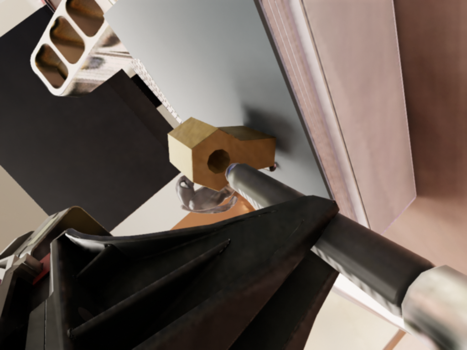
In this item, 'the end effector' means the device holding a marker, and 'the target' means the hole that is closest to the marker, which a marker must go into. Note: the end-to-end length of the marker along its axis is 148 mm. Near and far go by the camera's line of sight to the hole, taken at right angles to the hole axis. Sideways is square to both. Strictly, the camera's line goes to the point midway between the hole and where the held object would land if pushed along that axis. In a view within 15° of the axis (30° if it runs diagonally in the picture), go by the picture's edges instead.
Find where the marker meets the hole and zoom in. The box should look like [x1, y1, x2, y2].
[160, 70, 320, 230]
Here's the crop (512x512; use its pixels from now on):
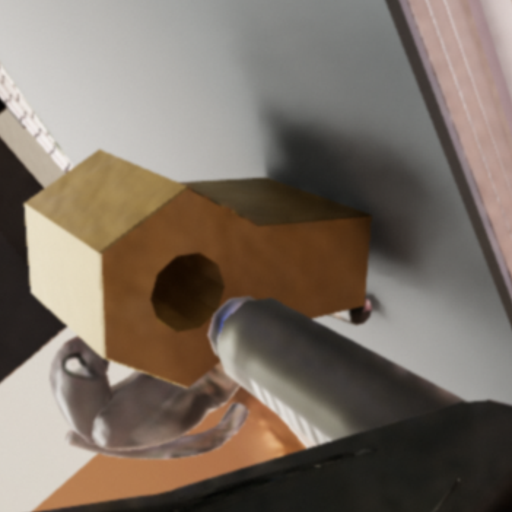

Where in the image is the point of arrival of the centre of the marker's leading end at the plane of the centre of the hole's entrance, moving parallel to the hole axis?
(176, 288)

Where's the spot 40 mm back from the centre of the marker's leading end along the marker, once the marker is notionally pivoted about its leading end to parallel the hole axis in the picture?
(382, 420)

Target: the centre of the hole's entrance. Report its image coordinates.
(188, 292)

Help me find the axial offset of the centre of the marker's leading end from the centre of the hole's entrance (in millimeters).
24 mm

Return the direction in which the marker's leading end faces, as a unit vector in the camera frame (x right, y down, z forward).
[-0.40, -0.27, 0.88]

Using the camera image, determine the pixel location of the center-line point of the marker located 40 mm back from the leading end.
(354, 404)

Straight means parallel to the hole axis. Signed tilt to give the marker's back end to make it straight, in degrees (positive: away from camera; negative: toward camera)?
+9°

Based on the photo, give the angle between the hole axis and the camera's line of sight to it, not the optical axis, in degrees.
33°

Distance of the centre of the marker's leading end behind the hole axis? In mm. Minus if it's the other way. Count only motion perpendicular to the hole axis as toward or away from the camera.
-3

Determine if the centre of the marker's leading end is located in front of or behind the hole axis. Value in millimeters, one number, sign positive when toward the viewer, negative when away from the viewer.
3

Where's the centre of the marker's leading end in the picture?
(237, 328)
